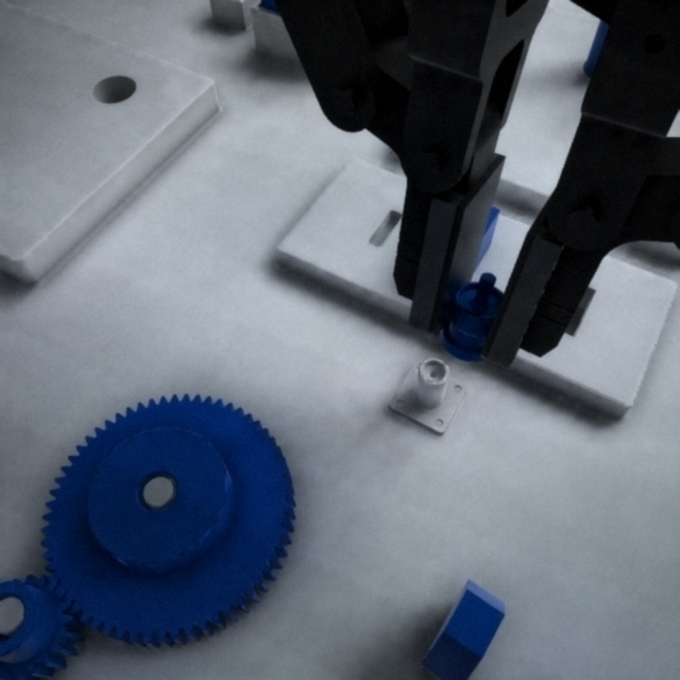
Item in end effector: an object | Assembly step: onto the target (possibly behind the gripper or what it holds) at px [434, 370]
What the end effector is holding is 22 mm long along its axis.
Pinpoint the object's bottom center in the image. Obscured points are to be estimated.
(467, 341)
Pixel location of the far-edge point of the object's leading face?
(471, 322)
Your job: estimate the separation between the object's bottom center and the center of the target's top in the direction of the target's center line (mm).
15.8
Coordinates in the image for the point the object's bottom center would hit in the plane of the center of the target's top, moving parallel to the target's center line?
(459, 373)
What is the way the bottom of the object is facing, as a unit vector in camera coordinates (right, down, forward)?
[-0.06, 0.66, 0.75]
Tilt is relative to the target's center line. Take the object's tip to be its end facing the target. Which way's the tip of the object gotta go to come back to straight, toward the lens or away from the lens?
Away
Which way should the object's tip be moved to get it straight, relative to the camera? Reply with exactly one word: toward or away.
away
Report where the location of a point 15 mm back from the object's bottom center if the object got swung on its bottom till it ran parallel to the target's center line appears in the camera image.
(477, 306)
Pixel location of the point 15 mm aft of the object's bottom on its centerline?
(481, 298)
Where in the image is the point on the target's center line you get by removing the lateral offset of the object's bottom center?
(440, 339)
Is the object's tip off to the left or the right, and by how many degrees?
The left, 2°
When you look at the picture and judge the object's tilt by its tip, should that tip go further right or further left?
The tip should go further right.
